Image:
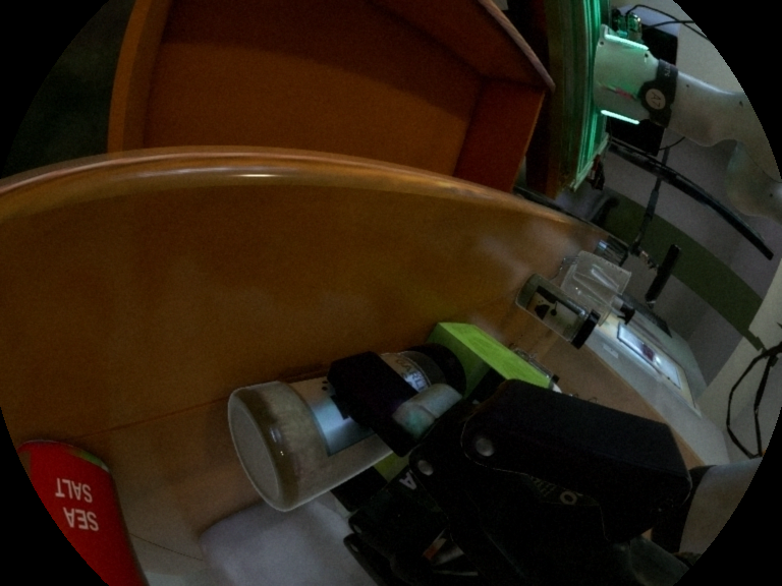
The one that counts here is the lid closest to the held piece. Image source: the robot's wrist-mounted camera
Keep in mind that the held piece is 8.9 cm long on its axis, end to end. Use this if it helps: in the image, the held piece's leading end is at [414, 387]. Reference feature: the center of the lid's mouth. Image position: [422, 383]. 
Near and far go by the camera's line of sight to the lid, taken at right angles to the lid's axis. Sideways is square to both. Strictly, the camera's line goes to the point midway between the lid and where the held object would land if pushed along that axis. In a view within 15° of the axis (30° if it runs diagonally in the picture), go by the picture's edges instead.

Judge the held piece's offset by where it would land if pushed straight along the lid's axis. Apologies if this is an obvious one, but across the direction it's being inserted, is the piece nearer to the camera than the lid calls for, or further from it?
nearer

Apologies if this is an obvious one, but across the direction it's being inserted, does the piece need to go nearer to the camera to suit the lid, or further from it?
further

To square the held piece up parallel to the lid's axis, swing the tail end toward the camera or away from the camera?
Away
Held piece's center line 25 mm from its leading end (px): [383, 402]
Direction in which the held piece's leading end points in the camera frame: [0.63, -0.02, 0.77]
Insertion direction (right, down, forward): [0.70, -0.07, 0.71]
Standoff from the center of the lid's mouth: 17 mm
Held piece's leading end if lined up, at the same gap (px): [403, 392]
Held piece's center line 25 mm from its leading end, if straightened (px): [379, 403]
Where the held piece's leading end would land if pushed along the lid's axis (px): [433, 378]
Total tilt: 6.0°
